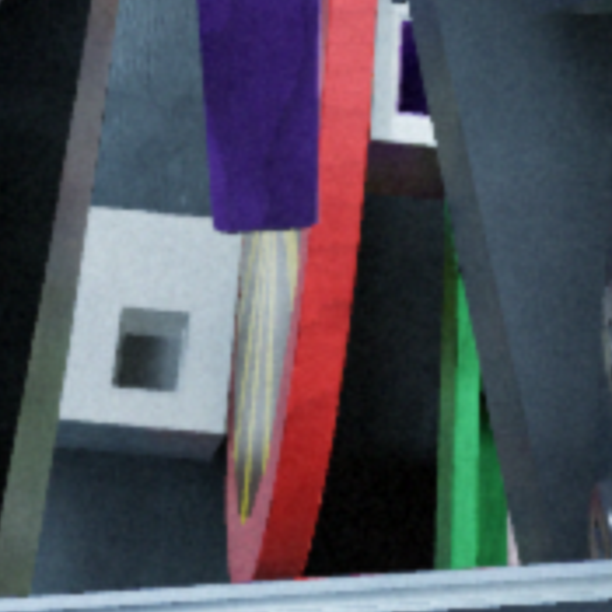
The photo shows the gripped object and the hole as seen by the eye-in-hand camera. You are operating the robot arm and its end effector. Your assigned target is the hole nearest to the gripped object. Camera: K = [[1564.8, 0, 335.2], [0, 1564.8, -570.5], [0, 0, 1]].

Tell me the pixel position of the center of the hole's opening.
(151, 349)
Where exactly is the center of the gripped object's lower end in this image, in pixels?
(264, 193)
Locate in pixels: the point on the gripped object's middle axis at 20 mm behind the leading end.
(262, 101)
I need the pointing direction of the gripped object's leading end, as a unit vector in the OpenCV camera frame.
[-0.01, 0.80, 0.60]
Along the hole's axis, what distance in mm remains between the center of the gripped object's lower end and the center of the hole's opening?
Can't tell exactly when looking along the axis: roughly 122 to 157 mm. A side view would settle it.
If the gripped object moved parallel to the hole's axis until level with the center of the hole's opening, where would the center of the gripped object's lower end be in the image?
(186, 384)
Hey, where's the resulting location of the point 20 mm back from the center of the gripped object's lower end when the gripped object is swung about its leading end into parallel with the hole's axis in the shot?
(284, 146)
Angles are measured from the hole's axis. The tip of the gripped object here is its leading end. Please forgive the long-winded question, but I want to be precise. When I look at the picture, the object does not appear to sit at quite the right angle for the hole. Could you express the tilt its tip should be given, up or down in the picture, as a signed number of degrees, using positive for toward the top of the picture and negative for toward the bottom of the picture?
+14°
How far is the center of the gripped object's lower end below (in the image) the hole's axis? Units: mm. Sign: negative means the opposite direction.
5.5
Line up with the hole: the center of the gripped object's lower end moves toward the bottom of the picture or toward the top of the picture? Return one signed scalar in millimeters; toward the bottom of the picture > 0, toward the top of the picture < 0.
-5.5
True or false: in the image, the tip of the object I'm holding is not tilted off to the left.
True
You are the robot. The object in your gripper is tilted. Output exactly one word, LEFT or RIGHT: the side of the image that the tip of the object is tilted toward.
RIGHT
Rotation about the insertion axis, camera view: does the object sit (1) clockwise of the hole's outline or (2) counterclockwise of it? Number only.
2
